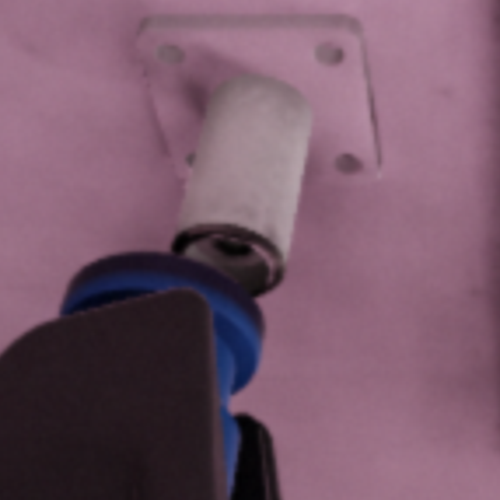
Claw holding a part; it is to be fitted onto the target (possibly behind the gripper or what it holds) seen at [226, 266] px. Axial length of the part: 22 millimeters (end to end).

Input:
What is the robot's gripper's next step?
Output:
Shift the part 3.5 mm to the right and 2.0 mm toward the viewer. Then push it straight on.

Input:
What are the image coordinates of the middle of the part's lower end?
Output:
[165, 311]

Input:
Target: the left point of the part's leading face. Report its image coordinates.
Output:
[66, 289]

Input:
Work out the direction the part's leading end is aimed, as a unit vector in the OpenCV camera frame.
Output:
[0.14, -0.68, 0.72]

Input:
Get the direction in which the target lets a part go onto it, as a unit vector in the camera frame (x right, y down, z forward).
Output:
[0.17, -0.69, 0.70]

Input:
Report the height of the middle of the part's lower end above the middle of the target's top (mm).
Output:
3.5
